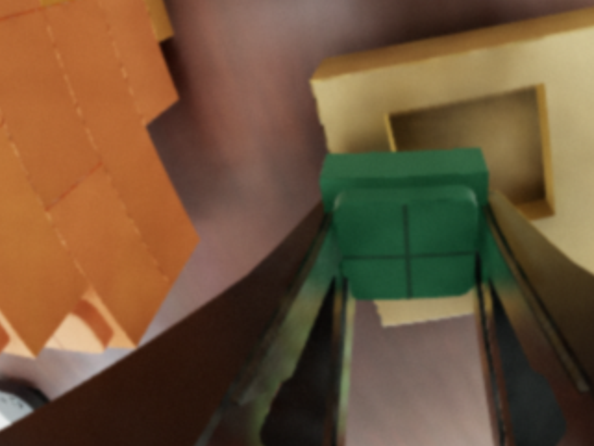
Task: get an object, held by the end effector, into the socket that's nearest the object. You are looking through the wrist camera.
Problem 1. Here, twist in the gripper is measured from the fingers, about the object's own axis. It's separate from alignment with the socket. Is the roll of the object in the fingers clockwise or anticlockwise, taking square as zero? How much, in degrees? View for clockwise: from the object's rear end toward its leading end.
1 deg clockwise
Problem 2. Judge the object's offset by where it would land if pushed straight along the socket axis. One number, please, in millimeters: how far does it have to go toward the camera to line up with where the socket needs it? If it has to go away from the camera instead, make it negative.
+1.5 mm
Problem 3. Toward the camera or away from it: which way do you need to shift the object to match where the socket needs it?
Toward
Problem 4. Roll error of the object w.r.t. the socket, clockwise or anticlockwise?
Clockwise
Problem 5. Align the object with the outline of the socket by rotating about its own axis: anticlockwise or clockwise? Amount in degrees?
8 deg anticlockwise
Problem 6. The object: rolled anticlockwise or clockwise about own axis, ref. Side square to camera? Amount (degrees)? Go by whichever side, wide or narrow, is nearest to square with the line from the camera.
1 deg anticlockwise
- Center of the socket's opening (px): (476, 170)
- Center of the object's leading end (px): (406, 213)
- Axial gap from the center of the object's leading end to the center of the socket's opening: 10.8 mm
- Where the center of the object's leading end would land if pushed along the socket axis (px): (405, 187)
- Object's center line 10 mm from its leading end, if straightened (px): (407, 240)
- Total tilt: 4 deg
